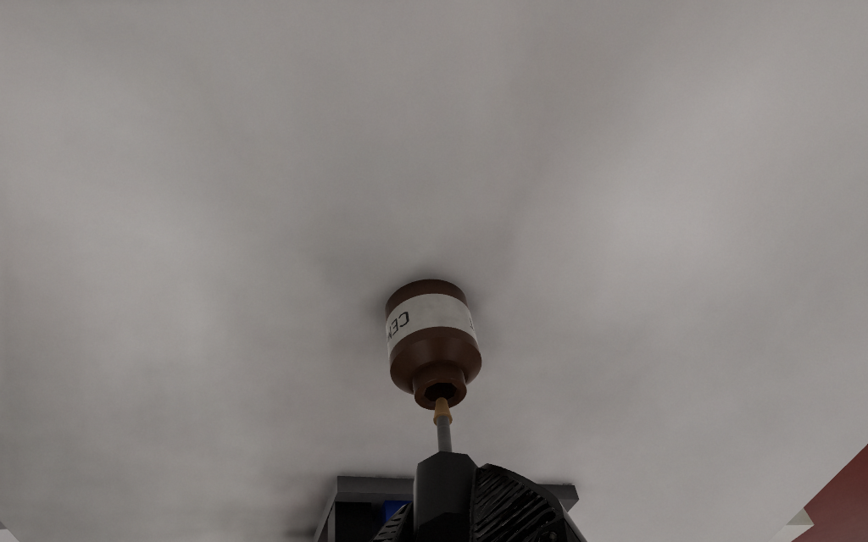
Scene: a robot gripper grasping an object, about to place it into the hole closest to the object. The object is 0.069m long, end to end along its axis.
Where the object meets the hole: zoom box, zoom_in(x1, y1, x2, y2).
zoom_in(360, 340, 500, 480)
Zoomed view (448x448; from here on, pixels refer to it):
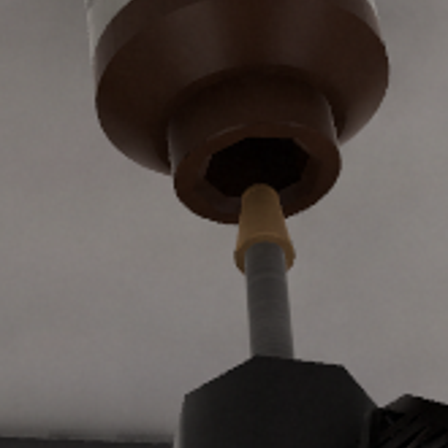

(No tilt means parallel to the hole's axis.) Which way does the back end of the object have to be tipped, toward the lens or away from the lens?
Away from the lens

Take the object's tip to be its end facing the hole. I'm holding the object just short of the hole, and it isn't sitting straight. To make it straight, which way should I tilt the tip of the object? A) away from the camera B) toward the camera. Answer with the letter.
B

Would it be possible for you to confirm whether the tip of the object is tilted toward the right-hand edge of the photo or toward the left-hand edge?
It is tilted toward the right-hand edge.

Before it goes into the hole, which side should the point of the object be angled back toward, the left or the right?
It should be angled back toward the left.

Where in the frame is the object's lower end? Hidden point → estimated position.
(259, 191)

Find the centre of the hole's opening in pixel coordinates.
(258, 176)

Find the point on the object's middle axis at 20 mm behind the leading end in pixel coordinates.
(267, 293)

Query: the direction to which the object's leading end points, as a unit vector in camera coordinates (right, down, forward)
[-0.04, -0.40, 0.91]

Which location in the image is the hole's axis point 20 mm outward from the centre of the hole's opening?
(281, 310)

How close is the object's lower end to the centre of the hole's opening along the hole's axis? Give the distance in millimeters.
3 mm

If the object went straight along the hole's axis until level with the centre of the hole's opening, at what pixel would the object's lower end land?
(256, 174)
